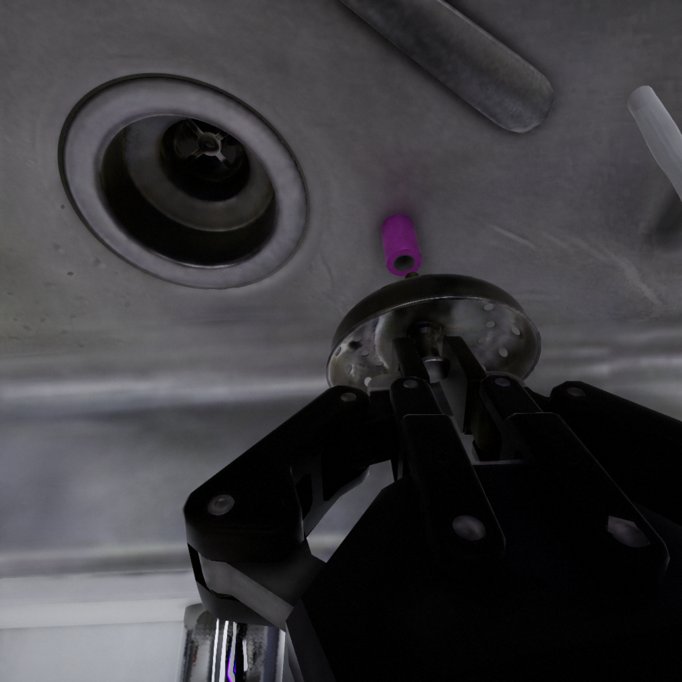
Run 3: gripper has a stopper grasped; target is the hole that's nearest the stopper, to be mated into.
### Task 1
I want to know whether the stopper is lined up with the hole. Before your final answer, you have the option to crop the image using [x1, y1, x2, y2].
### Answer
[360, 200, 500, 340]
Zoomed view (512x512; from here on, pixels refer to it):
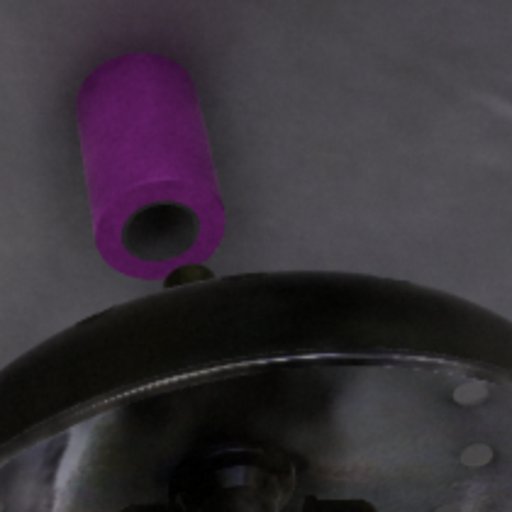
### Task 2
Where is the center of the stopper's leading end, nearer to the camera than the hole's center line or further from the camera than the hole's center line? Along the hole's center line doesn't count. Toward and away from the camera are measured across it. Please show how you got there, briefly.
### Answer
Leading end at (188,279), hole at (160,231)
Gap along the axis ≈ 13.5 mm
Pushed straight in, it lands at (173,207)
Its miss has a component of 21.1 px nearer to the camera
Scale that way ≈ 5.87 px/mm
Offset = 21.1 / 5.87 = 3.6 mm
=> Nearer
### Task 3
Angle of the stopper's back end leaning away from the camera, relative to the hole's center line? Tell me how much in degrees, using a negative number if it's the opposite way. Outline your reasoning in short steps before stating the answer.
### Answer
Leading end at (188,279)
30 mm back along its center line: (226,464)
If it were straight, that would be at (225,464)
The difference has a component of 0.5 px further from the camera
At about 5.74 px/mm, that's 0.5 / 5.74 = 0.1 mm
Its back end leans asin(0.1 / 30) = 0° that way
=> 0
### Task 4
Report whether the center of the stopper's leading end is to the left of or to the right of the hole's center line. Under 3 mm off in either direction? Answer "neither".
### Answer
neither
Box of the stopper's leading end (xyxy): [160, 258, 215, 299]
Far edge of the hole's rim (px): (165,256)
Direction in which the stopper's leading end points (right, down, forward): [-0.04, -0.78, 0.63]
